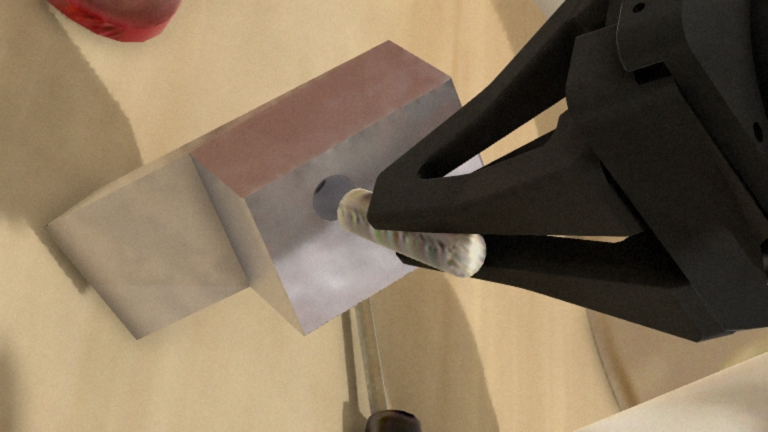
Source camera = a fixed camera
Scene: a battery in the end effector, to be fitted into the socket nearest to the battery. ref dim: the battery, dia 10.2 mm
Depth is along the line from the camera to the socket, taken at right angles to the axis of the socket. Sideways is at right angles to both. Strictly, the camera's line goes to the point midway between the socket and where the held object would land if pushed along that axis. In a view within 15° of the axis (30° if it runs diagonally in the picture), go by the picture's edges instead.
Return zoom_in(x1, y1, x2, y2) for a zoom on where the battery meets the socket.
zoom_in(240, 70, 450, 280)
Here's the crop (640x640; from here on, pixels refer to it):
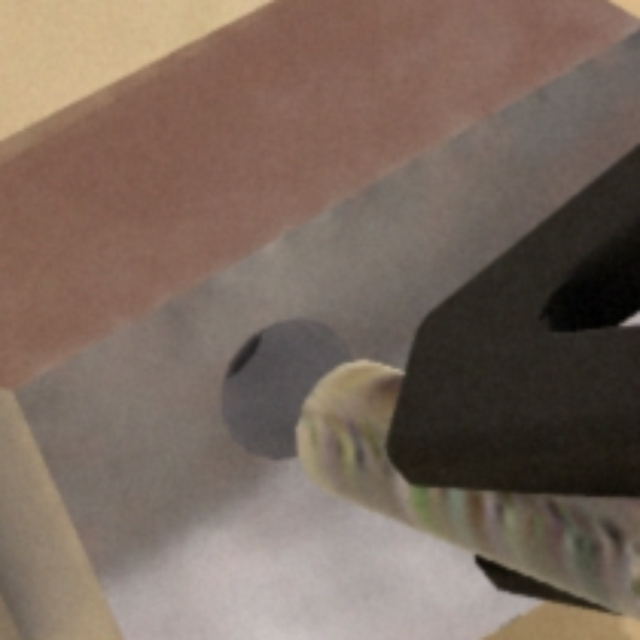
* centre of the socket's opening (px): (289, 389)
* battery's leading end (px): (343, 424)
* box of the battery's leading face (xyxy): [285, 355, 400, 491]
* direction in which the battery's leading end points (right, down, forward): [-0.56, -0.22, 0.80]
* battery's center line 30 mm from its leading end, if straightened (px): (525, 564)
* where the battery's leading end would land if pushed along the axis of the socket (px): (262, 361)
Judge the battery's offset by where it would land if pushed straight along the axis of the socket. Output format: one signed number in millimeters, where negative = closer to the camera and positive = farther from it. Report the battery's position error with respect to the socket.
-3
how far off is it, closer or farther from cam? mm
closer, 3 mm
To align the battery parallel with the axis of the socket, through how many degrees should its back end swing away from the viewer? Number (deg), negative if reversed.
-3
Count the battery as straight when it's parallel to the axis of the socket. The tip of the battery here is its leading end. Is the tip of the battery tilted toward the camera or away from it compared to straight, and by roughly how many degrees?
Toward the camera, 3°
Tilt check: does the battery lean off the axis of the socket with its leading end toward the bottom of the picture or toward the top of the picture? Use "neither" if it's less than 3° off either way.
down
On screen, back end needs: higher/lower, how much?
Lower, 9°
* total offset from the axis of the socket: 3 mm
